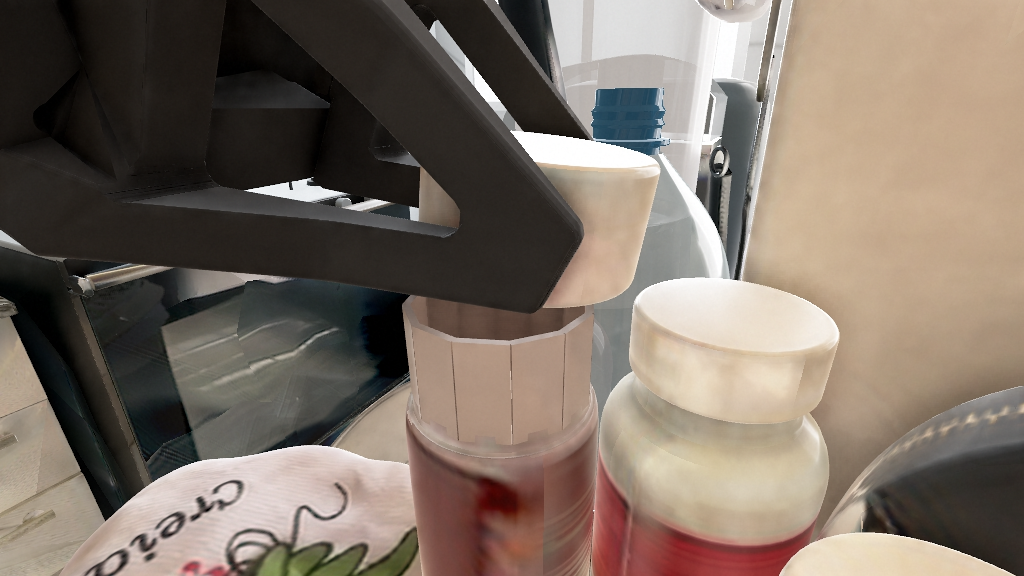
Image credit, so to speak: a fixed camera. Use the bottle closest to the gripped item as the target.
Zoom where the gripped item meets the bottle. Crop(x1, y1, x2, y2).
crop(270, 40, 660, 430)
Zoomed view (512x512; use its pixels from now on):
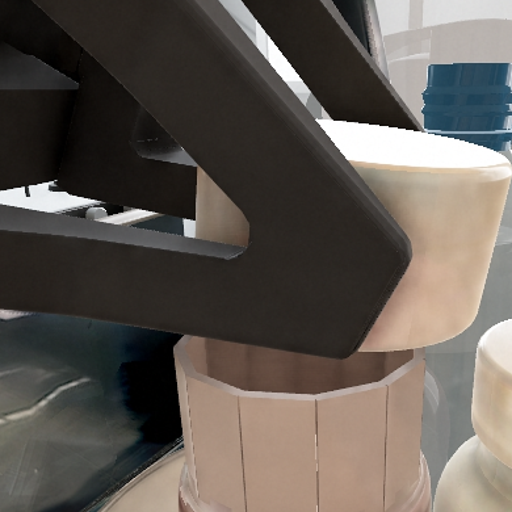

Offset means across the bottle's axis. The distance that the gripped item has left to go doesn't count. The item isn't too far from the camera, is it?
Yes, it is.

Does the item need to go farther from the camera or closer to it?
Closer to the camera, by 6.0 mm.

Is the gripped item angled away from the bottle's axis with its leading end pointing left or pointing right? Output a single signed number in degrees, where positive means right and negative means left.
-7

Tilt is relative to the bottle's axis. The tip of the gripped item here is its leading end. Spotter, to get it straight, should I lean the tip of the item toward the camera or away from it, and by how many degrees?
Toward the camera, 2°

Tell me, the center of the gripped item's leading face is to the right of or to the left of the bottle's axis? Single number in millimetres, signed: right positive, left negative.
4.8

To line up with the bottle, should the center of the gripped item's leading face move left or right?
Left
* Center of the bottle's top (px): [300, 339]
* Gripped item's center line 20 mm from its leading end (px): [353, 150]
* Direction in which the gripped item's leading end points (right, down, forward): [-0.11, 0.91, 0.41]
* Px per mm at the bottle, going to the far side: 2.9
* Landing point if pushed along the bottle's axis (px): [334, 322]
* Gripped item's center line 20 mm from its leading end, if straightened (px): [333, 148]
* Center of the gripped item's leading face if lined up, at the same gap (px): [299, 308]
